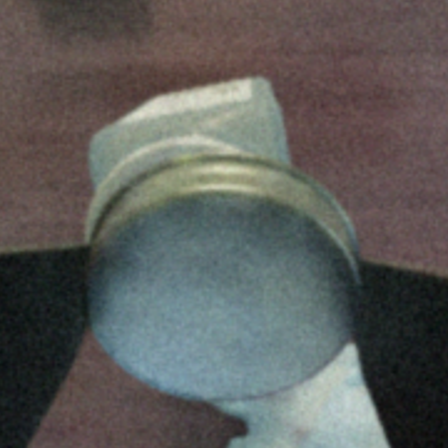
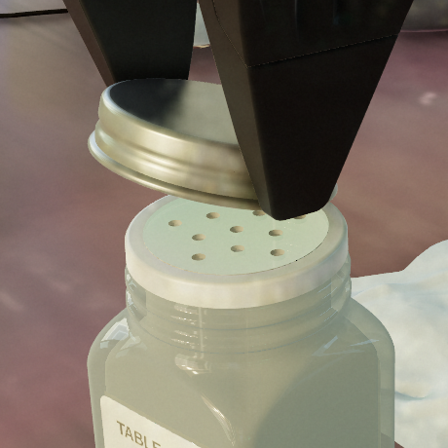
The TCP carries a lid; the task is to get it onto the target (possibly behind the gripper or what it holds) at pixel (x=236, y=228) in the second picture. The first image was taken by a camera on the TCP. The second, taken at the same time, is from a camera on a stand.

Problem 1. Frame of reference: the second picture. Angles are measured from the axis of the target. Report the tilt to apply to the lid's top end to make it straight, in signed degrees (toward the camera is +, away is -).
+9.5°
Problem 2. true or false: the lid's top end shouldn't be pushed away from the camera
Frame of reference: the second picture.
true
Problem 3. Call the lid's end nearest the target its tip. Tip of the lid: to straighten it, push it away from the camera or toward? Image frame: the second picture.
Away
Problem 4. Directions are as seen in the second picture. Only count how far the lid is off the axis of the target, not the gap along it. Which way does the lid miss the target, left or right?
left
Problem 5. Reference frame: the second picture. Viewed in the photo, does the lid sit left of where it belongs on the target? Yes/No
Yes
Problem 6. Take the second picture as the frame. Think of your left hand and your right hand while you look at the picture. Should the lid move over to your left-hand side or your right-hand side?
It should move over to the right-hand side.
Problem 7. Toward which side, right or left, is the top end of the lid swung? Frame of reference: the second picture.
right
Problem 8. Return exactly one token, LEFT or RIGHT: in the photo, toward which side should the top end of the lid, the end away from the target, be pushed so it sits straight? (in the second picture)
LEFT
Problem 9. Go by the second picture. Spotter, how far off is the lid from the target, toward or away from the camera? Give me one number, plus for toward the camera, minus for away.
-5.6 mm
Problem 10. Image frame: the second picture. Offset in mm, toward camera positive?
-5.6 mm
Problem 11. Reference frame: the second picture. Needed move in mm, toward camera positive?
5.6 mm
